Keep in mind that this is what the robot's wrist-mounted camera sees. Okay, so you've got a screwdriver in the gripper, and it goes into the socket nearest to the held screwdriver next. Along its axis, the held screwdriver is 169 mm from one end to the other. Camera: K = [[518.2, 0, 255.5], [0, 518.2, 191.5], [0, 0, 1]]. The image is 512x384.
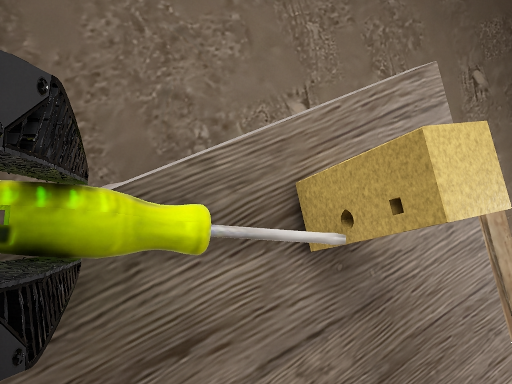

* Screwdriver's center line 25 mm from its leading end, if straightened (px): [303, 248]
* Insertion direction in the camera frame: [0.86, -0.12, 0.49]
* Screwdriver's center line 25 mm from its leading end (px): [302, 236]
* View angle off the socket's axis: 51°
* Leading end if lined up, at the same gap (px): [346, 220]
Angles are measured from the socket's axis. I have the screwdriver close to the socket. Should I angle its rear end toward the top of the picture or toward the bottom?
Bottom
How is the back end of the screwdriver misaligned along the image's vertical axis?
Tilted up
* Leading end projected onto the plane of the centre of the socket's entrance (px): [346, 239]
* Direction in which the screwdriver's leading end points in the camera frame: [0.87, 0.10, 0.48]
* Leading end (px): [345, 239]
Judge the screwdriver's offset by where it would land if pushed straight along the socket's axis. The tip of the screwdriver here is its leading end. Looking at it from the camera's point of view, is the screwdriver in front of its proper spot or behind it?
behind
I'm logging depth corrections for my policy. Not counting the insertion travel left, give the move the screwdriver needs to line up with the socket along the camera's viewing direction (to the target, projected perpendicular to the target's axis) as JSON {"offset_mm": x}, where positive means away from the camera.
{"offset_mm": -4.0}
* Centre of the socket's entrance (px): [347, 220]
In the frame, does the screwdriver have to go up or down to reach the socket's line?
It has to go up in the frame.
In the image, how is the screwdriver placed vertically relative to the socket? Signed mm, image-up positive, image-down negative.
-9.0 mm
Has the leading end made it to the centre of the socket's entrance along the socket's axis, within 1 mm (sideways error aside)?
Yes
